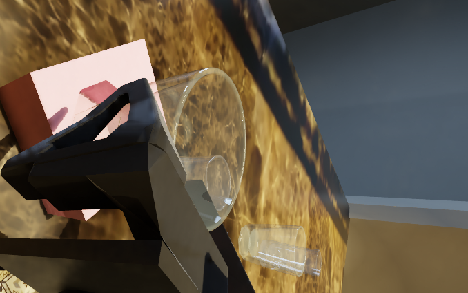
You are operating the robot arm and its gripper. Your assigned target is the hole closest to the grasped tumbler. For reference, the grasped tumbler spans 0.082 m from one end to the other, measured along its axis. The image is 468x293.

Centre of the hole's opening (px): (108, 130)
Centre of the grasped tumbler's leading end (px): (97, 148)
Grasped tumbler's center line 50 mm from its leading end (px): (159, 150)
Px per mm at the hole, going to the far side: 0.9
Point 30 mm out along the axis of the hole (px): (141, 125)
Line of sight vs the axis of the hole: 48°
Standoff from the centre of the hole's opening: 2.8 mm
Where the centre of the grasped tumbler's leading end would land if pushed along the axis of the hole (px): (95, 148)

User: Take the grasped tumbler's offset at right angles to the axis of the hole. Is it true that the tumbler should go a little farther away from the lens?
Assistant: Yes

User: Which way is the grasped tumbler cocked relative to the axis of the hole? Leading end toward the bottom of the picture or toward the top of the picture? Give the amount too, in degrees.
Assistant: Up, 4°
